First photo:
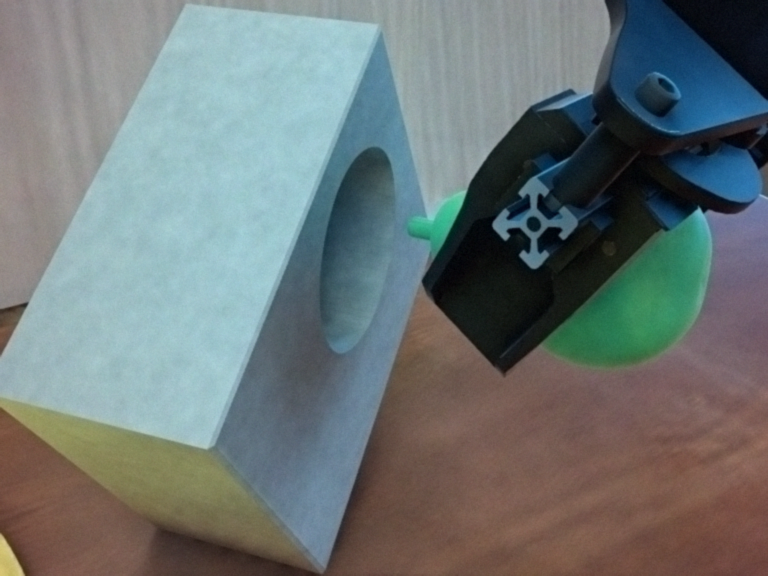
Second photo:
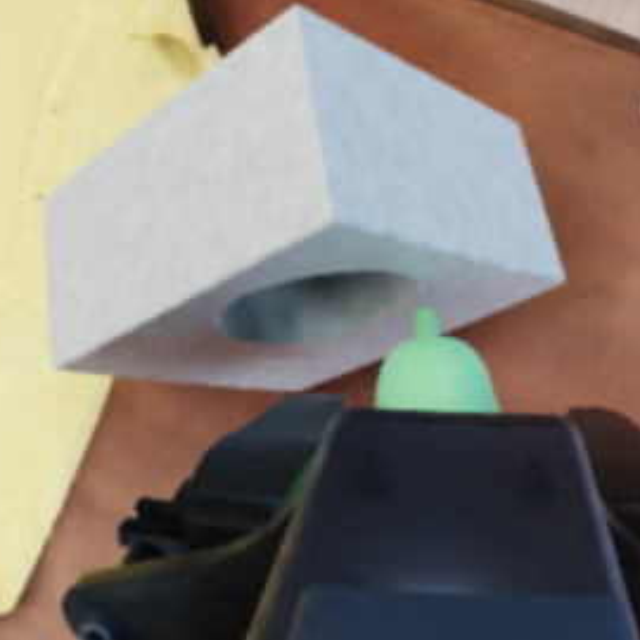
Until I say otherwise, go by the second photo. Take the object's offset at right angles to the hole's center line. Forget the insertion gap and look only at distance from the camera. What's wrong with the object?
Too far from the camera.
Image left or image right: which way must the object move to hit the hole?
Image left
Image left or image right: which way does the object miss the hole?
Image right
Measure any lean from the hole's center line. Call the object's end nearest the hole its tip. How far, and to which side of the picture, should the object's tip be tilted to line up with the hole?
7° to the left
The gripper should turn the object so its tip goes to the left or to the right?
So the tip goes to the left.
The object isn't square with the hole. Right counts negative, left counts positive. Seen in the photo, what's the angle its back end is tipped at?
7°
